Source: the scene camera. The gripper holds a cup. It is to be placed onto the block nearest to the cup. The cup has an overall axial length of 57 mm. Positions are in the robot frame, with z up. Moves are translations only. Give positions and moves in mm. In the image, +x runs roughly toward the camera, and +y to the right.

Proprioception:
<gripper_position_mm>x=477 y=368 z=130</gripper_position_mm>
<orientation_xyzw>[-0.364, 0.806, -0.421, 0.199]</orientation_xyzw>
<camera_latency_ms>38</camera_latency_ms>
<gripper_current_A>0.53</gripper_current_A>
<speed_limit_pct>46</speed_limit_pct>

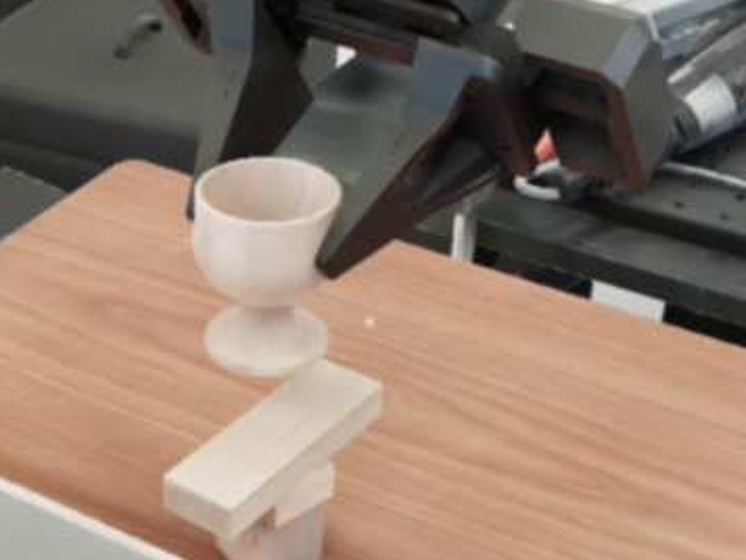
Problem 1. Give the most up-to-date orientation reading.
[-0.364, 0.806, -0.421, 0.199]
